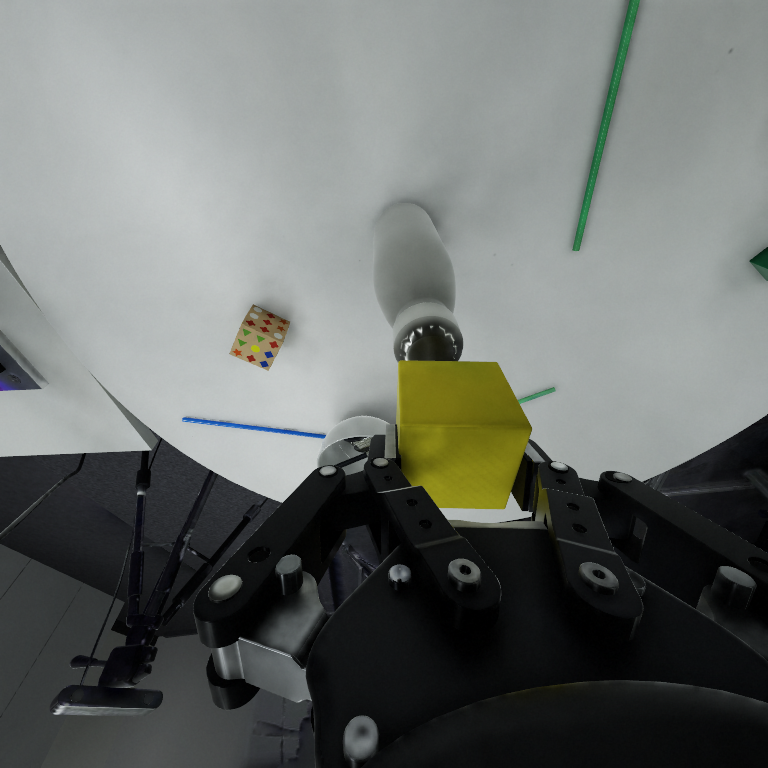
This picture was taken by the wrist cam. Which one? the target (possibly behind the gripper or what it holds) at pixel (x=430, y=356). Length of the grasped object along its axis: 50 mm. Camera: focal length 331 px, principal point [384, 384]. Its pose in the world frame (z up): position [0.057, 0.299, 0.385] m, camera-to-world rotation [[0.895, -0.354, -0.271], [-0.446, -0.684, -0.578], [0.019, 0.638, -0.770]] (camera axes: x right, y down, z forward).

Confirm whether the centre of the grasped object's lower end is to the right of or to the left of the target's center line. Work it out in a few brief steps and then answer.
Leading end at [442, 399], target at [430, 356]
Gap along the axis ≈ 31.2 mm
Pushed straight on, it lands at [434, 365]
Its miss has a component of 2.6 px to the right
Scale that way ≈ 1.68 px/mm
Offset = 2.6 / 1.68 = 1.5 mm
Answer: Right
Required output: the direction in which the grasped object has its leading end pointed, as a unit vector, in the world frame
[-0.01, -0.11, -0.99]
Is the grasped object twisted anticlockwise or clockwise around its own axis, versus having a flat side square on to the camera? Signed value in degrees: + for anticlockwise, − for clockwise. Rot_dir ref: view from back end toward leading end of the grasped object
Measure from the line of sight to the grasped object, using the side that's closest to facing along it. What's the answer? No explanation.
-15
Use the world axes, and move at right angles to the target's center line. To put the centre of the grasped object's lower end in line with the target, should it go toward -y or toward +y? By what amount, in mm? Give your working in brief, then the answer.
Move to the right ≈ -1.6 mm, along [0.98, -0.19, 0.00]
Move away from the viewer ≈ -7.4 mm, along [-0.19, -0.98, 0.00]
y: -1.6 × -0.19 + -7.4 × -0.98 = 7.6 mm
Answer: 7.6 mm +y
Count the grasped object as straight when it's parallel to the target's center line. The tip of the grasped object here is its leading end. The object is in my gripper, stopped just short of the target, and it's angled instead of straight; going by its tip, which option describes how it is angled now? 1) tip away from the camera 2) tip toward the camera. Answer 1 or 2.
1
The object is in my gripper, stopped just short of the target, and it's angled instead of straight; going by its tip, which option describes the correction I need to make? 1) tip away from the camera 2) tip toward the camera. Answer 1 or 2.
2
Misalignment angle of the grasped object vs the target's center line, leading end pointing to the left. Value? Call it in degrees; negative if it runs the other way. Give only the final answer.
-1
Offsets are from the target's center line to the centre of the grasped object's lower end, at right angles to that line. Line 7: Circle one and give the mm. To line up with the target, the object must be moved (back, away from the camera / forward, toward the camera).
Forward, toward the camera, 7.4 mm
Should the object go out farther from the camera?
No
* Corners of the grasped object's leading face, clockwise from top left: [398, 359], [498, 360], [481, 435], [395, 433]
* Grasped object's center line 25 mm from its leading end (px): [449, 431]
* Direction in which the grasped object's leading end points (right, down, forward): [0.02, -0.55, 0.83]
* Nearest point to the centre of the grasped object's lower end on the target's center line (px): [437, 390]
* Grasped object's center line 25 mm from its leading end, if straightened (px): [451, 435]
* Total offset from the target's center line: 7.6 mm
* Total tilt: 7°
